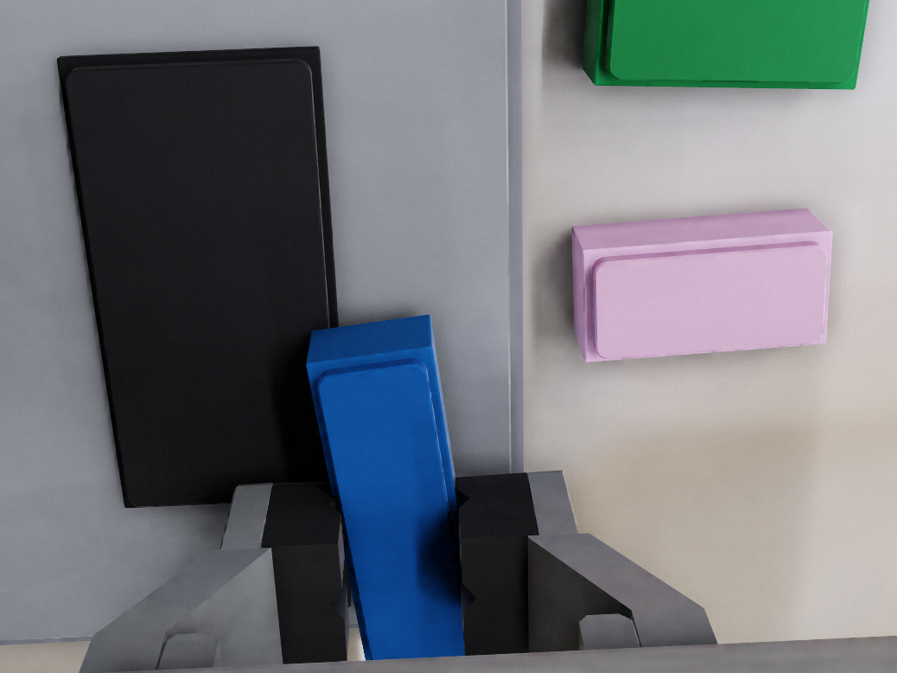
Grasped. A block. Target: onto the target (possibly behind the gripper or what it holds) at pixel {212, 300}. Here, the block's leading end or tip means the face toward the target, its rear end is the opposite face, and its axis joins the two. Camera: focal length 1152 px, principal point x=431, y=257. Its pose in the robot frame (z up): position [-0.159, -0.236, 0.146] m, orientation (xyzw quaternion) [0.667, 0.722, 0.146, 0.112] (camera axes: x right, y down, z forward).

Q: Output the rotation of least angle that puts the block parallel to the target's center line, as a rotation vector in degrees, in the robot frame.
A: [0, 0, 0]
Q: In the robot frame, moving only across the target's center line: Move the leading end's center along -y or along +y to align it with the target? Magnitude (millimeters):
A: 26.1 mm -y
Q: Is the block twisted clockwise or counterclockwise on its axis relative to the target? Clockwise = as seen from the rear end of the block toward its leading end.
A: counterclockwise
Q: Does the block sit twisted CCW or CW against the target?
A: It sits twisted 6° CCW.
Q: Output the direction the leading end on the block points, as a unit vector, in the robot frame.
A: [-0.01, 0.01, -1.00]
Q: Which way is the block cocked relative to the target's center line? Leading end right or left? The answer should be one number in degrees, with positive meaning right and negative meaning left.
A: 0
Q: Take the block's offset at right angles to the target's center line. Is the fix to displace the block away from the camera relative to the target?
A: No
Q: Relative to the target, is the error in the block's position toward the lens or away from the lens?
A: Away from the lens
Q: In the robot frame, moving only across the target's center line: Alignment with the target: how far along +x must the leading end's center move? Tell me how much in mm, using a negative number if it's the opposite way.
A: -24.9
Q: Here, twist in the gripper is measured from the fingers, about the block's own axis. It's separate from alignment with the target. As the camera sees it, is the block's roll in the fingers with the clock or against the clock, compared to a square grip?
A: against the clock
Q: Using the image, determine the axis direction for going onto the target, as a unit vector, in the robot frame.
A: [0.00, 0.00, -1.00]
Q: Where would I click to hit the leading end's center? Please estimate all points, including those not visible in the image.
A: x=397, y=478
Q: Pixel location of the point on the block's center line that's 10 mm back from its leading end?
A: x=397, y=519
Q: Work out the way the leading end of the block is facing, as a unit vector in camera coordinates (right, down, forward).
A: [-0.02, -0.37, 0.93]
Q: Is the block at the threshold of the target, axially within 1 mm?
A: yes
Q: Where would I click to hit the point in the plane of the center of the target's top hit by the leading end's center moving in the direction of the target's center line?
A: x=397, y=476
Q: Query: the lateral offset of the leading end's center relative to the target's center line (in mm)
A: 36.1
